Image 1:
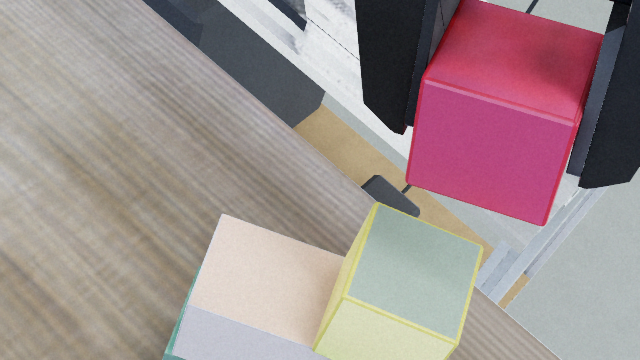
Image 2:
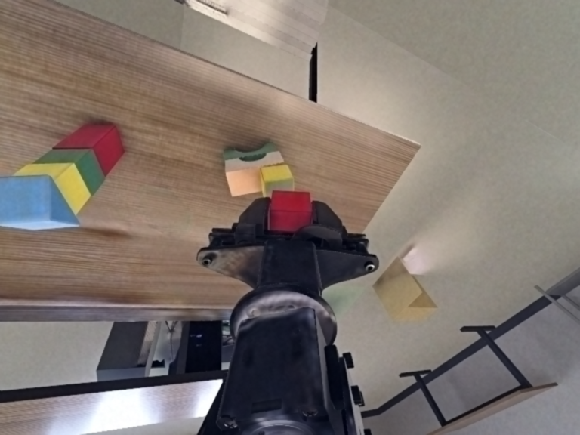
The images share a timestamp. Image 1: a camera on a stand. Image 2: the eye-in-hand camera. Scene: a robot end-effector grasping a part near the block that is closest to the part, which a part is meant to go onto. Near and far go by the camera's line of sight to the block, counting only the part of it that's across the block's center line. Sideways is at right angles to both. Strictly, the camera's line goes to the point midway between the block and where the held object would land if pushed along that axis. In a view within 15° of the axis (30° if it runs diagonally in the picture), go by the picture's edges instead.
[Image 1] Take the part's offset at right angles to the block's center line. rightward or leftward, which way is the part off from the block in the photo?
rightward
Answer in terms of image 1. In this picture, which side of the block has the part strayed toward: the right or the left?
It has strayed toward the right.
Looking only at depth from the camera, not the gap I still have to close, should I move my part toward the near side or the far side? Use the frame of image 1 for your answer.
Toward the near side.
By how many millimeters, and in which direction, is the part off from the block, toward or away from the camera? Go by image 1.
10 mm away from the camera
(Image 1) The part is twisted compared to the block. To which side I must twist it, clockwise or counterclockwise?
Counterclockwise
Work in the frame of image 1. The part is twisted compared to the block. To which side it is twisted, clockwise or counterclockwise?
Clockwise
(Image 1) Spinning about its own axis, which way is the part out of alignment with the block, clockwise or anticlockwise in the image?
It's out clockwise.
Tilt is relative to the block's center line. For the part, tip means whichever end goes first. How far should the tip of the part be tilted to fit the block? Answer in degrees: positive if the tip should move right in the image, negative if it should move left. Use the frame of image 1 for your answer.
-13°
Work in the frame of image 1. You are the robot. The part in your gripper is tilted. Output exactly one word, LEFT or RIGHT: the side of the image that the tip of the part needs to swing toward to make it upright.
LEFT
